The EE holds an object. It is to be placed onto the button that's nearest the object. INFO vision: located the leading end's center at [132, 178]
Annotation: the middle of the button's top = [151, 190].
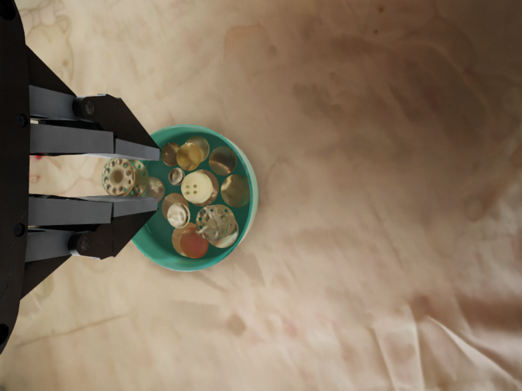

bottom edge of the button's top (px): [151, 204]
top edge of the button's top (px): [151, 176]
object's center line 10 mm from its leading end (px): [119, 177]
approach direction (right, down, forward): [0.22, -0.03, 0.97]
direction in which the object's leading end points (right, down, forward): [0.30, -0.02, 0.96]
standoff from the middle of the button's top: 30 mm
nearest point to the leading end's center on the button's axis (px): [119, 191]
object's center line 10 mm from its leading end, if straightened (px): [120, 178]
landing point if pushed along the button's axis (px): [162, 179]

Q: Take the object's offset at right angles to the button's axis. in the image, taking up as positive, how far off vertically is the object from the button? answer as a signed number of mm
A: +7 mm

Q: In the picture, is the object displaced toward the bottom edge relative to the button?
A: No

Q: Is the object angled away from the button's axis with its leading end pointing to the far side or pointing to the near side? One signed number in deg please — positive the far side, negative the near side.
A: -4

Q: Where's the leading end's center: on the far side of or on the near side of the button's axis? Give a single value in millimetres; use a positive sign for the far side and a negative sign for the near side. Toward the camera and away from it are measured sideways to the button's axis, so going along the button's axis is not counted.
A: -8

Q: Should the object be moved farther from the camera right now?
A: Yes
